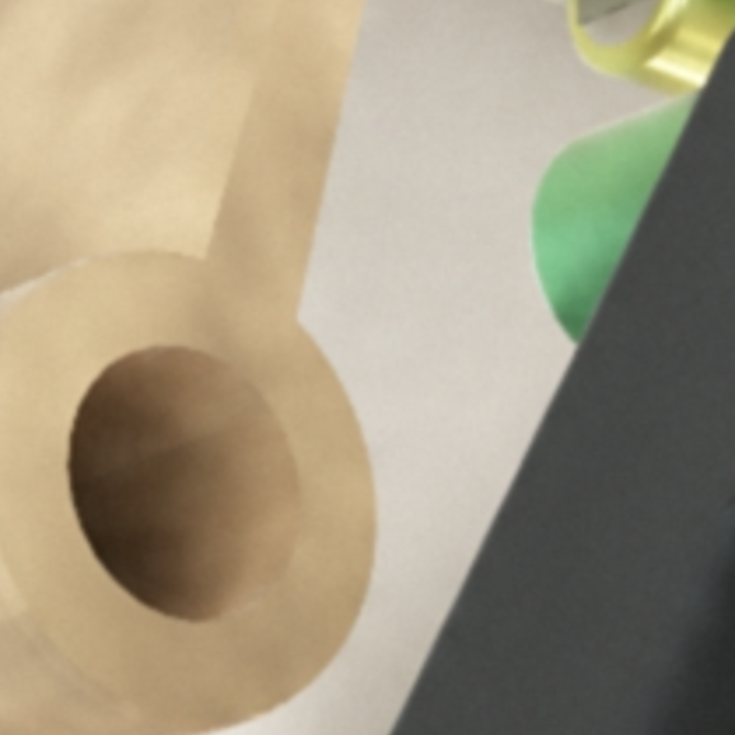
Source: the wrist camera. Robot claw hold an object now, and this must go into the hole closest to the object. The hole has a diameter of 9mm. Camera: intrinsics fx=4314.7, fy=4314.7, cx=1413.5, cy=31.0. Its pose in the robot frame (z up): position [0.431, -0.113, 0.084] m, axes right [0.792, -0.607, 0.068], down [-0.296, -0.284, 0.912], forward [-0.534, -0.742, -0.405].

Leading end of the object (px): [599, 266]
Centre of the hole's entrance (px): [187, 482]
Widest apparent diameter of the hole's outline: 283 px
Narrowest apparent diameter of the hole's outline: 223 px
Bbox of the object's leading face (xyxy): [500, 141, 693, 392]
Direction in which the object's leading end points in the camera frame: [-0.80, 0.28, 0.53]
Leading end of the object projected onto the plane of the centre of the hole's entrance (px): [220, 412]
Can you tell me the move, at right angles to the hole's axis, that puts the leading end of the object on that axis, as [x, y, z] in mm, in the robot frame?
[0.0, 1.2, 2.6]
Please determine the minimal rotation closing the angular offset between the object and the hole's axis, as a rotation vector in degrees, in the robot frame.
[0, 1, 1]
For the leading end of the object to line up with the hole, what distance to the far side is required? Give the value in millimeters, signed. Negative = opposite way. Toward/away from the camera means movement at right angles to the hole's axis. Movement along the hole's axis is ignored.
-2.3
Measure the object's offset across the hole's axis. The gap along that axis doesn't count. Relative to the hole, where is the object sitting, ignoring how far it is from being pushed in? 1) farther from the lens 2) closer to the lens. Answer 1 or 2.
1
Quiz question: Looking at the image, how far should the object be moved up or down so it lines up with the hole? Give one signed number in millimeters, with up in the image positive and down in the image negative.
-1.7 mm
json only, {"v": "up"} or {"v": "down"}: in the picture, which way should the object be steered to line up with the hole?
{"v": "down"}
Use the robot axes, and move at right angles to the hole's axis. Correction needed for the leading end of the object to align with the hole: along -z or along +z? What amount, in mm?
2.6 mm +z
